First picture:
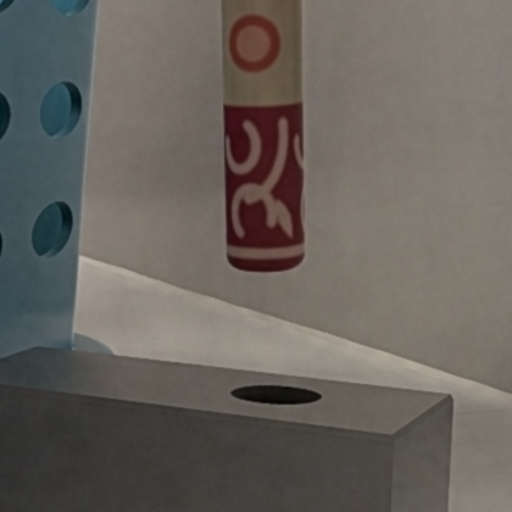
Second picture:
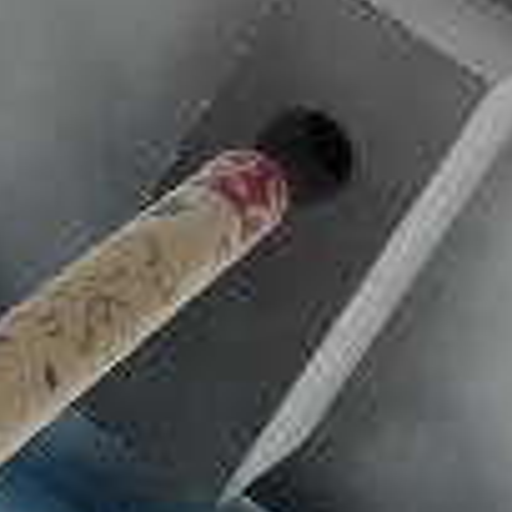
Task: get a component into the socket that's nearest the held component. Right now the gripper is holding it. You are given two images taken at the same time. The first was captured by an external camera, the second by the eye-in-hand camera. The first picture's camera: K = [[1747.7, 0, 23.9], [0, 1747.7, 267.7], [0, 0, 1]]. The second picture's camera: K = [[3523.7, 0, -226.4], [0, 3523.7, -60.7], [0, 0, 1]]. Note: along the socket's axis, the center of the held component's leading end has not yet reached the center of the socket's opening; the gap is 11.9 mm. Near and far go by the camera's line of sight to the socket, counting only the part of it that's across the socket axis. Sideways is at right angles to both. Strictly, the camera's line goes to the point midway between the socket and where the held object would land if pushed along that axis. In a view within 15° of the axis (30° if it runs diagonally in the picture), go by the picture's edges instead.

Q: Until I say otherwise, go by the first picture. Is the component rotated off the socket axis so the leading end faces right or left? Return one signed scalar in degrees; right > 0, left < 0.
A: +2.9
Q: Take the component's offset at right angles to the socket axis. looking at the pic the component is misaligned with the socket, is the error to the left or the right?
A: to the left
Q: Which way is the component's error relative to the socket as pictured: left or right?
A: Left
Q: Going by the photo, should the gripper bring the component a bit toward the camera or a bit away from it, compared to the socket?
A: A bit toward the camera, 1 mm.
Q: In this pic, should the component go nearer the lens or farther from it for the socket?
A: Nearer
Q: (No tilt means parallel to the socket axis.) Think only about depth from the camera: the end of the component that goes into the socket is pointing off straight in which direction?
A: Away from the camera
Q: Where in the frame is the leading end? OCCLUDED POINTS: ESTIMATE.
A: [265, 267]
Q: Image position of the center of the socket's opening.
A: [276, 394]
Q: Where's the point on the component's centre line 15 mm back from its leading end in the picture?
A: [263, 108]
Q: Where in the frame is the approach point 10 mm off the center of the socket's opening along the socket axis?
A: [280, 289]
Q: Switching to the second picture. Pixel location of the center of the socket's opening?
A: [303, 158]
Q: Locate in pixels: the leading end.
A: [247, 190]
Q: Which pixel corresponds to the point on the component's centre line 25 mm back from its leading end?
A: [163, 258]
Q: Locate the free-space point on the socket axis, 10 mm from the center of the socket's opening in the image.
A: [269, 174]
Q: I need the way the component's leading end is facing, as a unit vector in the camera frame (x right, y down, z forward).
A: [0.38, -0.14, 0.92]
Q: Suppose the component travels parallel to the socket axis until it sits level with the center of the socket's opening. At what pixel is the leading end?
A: [288, 170]
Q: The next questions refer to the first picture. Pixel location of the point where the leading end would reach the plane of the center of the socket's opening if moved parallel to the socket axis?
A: [261, 391]
